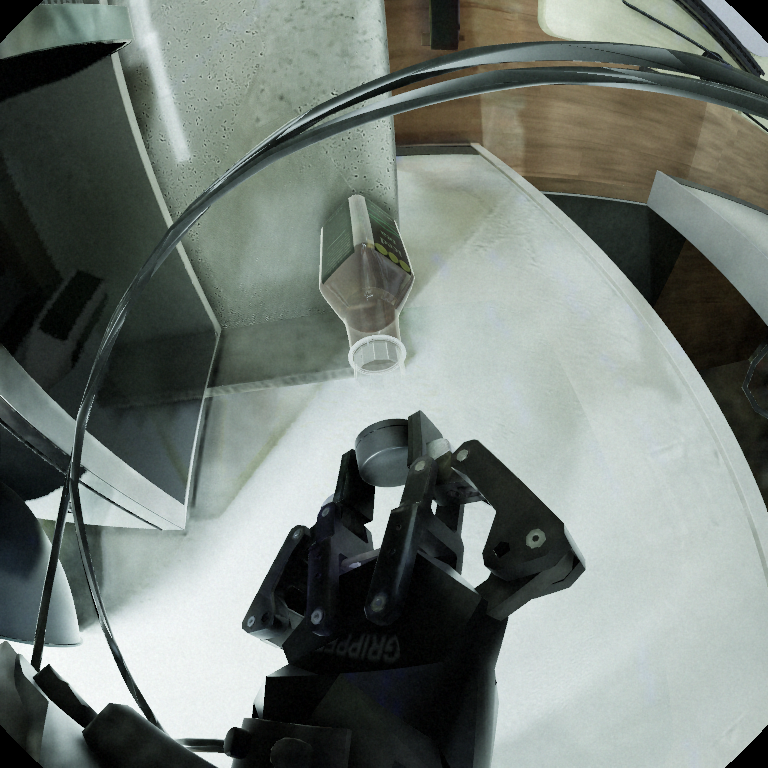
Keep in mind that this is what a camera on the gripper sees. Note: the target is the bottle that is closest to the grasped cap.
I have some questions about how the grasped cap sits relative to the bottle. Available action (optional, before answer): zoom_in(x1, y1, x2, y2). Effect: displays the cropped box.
zoom_in(270, 330, 510, 570)
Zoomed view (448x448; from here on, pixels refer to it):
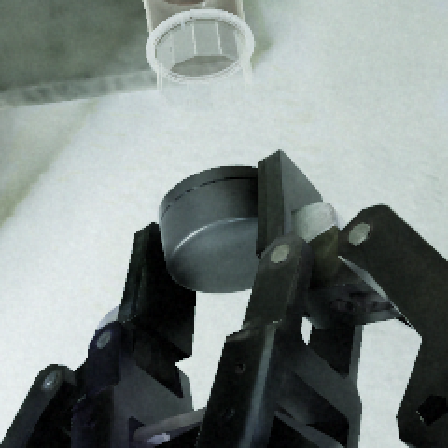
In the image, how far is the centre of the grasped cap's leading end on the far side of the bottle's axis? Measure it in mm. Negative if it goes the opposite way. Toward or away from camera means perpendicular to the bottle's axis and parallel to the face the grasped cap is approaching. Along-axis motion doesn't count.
-11
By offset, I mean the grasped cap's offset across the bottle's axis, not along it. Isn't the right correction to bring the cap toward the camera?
No
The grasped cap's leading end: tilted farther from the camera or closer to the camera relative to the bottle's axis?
farther
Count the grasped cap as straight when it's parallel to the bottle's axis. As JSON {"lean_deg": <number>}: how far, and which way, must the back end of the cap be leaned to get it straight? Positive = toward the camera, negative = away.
{"lean_deg": -6}
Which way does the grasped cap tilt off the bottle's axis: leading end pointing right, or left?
left
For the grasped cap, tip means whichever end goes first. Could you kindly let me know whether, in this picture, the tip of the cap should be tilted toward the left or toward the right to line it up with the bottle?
The tip should be tilted toward the right.
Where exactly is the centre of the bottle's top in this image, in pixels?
(205,84)
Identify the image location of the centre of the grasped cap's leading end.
(223,207)
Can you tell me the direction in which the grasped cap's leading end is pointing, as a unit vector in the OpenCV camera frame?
[-0.17, -0.71, 0.69]
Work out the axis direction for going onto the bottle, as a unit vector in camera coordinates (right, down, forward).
[-0.11, -0.79, 0.61]
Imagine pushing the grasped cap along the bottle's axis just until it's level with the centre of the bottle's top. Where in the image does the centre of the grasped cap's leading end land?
(203,63)
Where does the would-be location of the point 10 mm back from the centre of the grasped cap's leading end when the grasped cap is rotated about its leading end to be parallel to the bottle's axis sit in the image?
(228,238)
